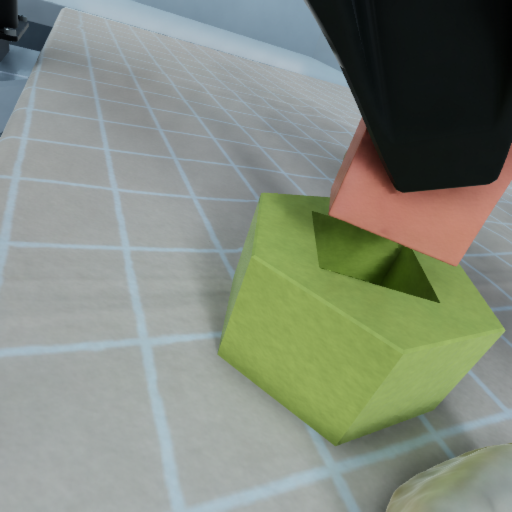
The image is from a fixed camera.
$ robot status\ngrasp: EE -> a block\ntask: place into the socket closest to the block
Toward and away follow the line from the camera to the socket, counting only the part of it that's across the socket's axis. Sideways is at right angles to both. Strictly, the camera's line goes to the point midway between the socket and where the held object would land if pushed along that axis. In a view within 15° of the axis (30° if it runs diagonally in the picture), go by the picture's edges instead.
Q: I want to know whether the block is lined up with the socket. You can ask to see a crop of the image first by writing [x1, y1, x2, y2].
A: [180, 120, 450, 390]
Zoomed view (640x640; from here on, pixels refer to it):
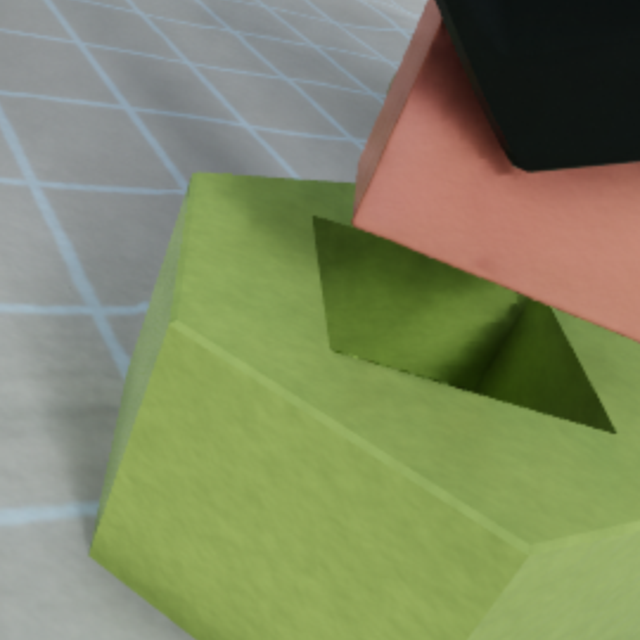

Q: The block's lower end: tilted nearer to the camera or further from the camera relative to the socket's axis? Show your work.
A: If it were straight, the block would be seen about 70° from end-on
It's seen about 78° from end-on
Its back end leans 78 - 70 = 8° further from the camera, so its lower end points nearer to the camera
So: nearer

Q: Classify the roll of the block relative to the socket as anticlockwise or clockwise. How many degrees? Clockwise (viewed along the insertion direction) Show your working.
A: Across its lower end, its midline runs from (352, 192) to (618, 297)
Matched to the socket, that would run from (354, 199) to (609, 288)
So it's rolled about 11° clockwise
So: 11° clockwise

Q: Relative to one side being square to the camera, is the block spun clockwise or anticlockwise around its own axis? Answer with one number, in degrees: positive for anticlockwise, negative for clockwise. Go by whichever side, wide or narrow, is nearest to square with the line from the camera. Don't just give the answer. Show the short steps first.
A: Across its lower end, its midline runs from (352, 192) to (618, 297)
Square to the camera, that would run from (356, 187) to (622, 306)
So it's rolled about 12° anticlockwise
So: 12
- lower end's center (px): (484, 244)
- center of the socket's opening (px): (448, 312)
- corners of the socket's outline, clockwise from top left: (311, 214), (538, 284), (620, 436), (328, 350)
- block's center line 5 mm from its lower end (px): (503, 208)
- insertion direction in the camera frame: [-0.28, 0.80, 0.53]
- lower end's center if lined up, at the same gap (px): (486, 244)
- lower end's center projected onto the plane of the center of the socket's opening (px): (446, 312)
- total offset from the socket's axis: 0.4 mm
